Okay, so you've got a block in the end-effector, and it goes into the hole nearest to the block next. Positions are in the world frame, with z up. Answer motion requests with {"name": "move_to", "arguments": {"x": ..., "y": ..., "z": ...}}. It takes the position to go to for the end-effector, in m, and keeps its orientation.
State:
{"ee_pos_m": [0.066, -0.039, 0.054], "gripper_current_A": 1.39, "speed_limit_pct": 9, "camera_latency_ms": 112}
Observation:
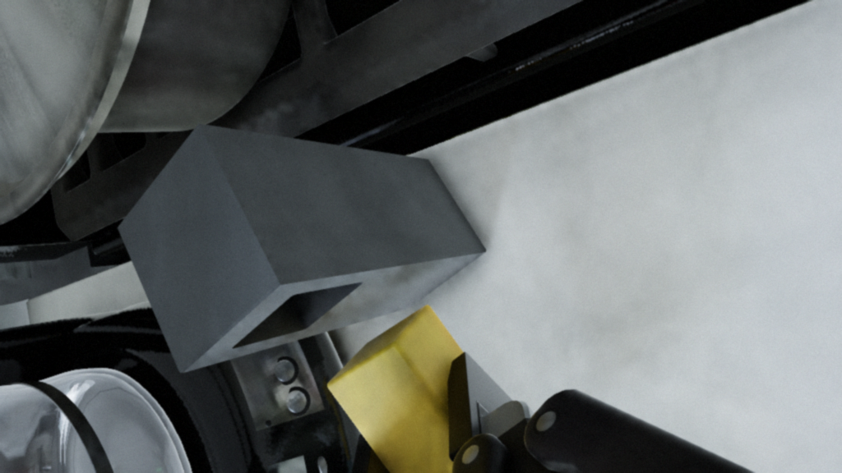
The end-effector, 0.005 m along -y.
{"name": "move_to", "arguments": {"x": 0.066, "y": -0.044, "z": 0.054}}
